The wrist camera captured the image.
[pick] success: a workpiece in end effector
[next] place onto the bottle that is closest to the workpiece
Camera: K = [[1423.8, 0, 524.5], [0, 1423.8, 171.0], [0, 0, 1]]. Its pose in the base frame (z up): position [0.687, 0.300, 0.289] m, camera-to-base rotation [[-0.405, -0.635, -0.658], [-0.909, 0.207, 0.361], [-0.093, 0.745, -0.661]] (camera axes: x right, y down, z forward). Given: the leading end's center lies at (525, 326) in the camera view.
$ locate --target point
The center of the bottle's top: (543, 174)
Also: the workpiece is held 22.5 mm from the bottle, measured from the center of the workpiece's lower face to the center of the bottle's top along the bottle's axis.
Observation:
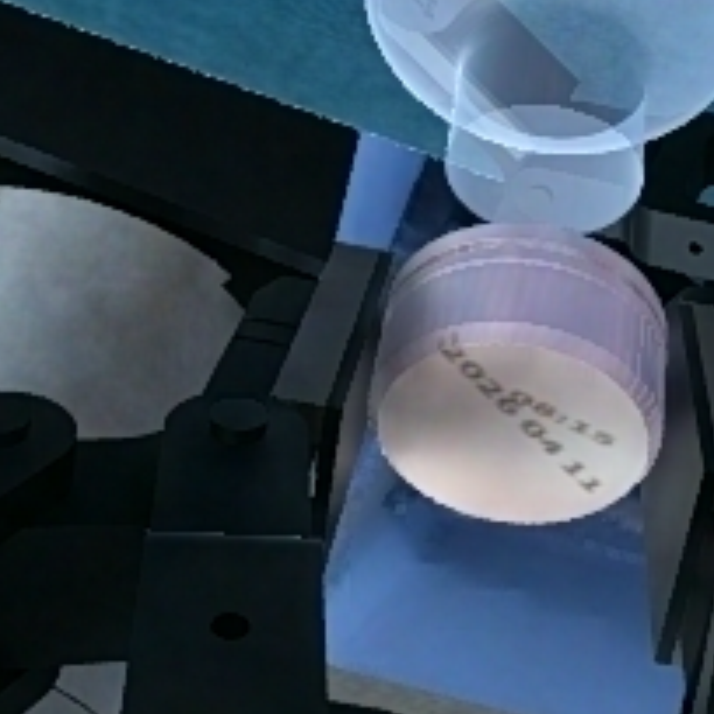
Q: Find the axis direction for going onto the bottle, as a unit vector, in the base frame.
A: [0.00, 0.00, -1.00]
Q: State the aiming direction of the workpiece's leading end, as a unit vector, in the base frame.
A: [-0.14, 0.06, -0.99]
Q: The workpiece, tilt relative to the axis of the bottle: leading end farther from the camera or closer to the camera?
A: Farther
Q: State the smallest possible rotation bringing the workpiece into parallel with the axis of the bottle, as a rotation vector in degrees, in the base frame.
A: [-3, -8, 0]
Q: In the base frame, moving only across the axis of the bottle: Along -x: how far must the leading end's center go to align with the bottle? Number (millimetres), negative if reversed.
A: -1
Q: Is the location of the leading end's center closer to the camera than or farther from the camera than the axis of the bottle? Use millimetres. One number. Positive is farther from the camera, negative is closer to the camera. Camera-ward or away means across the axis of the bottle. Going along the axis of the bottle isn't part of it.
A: 2
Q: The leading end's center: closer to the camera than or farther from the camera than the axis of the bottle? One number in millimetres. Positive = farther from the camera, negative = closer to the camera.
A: 2
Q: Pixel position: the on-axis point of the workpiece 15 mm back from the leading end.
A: (512, 425)
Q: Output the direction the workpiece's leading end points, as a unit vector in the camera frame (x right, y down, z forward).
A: [0.10, -0.63, 0.77]
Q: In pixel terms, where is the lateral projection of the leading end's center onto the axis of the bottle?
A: (527, 318)
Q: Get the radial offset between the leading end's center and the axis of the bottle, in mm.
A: 2 mm
